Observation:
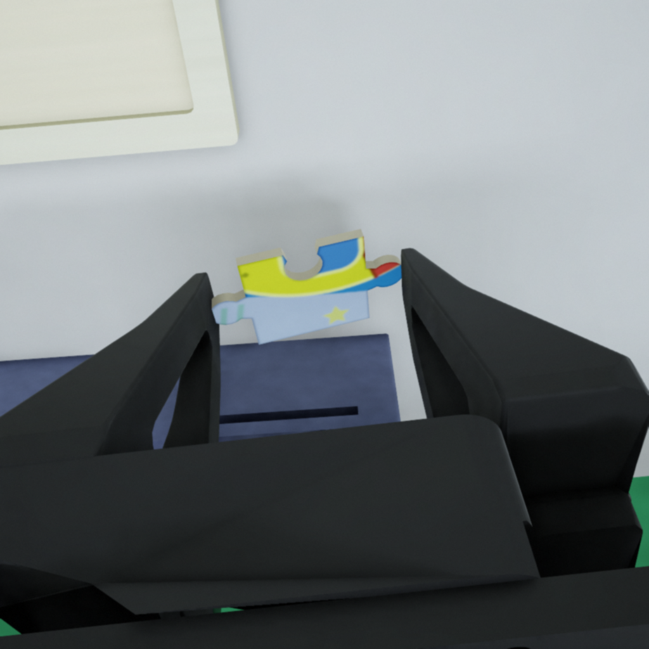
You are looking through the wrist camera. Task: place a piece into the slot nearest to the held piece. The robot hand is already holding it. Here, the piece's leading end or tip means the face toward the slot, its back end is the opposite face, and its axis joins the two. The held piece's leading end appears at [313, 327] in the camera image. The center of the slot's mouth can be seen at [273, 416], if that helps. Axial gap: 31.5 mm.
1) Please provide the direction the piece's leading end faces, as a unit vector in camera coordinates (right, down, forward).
[0.09, 0.63, 0.77]

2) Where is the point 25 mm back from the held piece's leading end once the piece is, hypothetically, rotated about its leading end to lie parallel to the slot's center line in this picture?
[303, 243]

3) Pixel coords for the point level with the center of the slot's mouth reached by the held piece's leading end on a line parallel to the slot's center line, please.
[323, 414]

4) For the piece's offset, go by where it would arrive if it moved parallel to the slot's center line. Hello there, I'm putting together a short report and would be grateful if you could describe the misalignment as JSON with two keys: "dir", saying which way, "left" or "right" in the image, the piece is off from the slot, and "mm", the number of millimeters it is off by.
{"dir": "right", "mm": 14}

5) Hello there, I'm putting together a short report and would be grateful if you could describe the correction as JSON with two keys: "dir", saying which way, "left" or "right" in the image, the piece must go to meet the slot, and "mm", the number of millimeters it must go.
{"dir": "left", "mm": 14}

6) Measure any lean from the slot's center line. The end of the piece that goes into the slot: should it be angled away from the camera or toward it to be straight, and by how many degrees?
Toward the camera, 12°

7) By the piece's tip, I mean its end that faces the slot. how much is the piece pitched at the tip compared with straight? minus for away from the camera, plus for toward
-12°

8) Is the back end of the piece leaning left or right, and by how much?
Left, 3°

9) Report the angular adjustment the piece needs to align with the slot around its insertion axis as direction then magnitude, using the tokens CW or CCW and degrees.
CW 11

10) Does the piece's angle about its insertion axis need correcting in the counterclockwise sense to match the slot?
No.

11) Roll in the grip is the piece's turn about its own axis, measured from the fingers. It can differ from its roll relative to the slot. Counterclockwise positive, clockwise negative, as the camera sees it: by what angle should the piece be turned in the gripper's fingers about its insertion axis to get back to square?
-9°

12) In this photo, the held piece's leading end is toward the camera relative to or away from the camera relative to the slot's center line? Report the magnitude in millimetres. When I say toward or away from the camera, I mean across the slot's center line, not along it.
toward, 2 mm

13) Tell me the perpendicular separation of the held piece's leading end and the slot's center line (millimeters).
14 mm
